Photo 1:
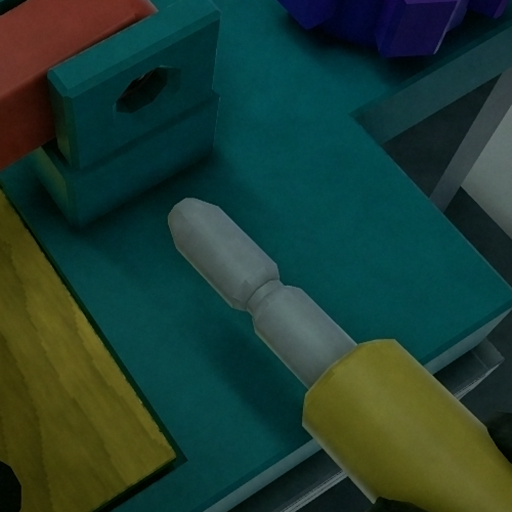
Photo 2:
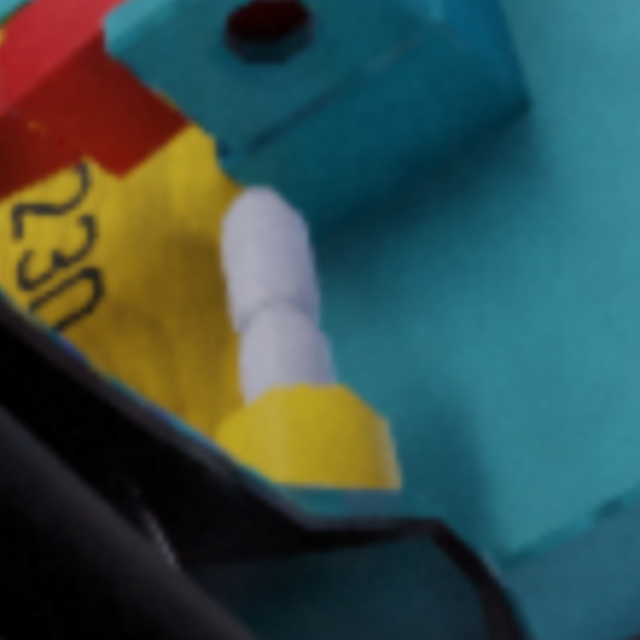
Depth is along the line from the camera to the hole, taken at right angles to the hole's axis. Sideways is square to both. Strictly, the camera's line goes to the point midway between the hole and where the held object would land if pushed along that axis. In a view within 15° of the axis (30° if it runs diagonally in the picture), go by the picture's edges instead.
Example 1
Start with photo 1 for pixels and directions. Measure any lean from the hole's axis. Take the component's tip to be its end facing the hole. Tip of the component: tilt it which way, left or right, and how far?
6.9° to the right
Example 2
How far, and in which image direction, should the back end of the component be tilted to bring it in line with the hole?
6.9° to the left
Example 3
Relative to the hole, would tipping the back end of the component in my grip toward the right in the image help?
No
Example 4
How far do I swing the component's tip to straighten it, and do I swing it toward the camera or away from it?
5.5°, toward the camera
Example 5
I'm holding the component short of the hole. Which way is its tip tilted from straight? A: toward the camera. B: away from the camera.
B
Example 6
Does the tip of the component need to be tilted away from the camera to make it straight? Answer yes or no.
no
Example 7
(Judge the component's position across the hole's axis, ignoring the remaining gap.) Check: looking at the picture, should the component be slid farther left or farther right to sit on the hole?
Farther right
